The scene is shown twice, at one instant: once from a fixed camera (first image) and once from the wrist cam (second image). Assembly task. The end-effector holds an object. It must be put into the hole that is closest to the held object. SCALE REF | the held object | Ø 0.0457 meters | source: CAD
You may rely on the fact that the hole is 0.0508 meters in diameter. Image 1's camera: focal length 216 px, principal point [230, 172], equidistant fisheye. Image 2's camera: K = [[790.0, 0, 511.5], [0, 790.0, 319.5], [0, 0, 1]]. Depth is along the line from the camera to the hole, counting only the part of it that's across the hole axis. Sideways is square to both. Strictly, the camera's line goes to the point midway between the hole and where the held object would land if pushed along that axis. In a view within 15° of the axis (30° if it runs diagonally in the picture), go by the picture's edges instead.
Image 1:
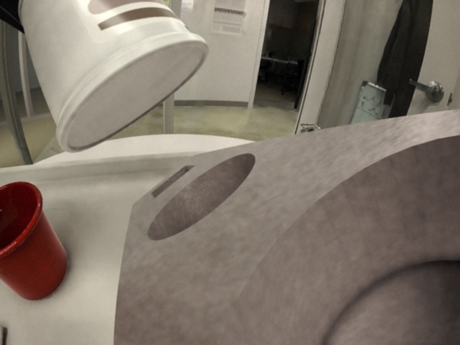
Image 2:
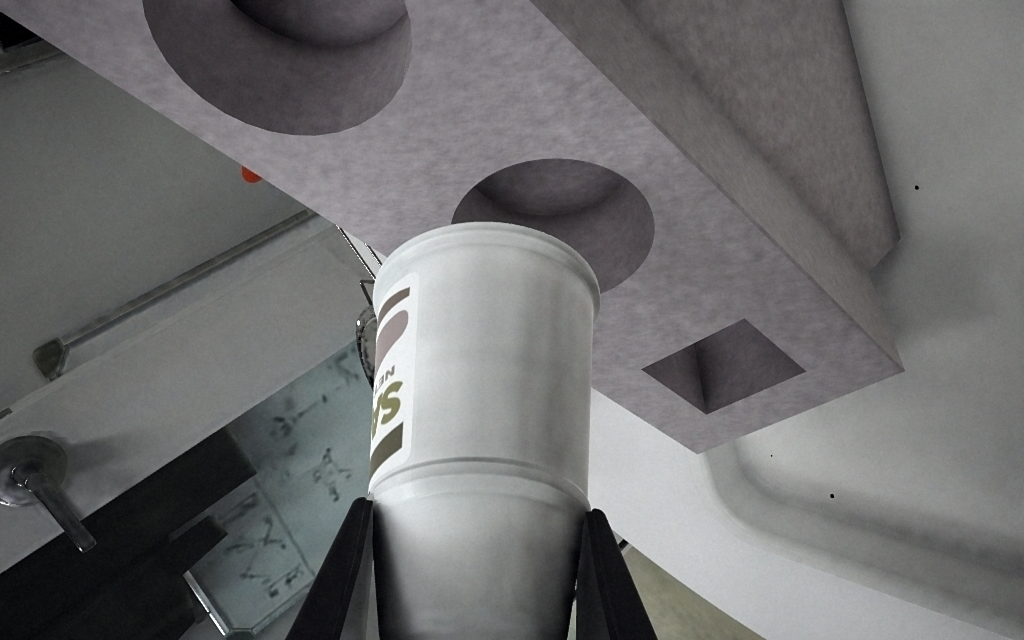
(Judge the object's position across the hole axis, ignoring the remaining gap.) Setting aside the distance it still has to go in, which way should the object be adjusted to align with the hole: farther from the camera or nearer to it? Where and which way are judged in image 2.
Farther
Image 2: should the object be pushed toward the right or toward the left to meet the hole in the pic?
toward the right
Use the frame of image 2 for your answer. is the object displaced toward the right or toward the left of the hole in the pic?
toward the left
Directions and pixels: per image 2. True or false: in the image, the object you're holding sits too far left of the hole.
True
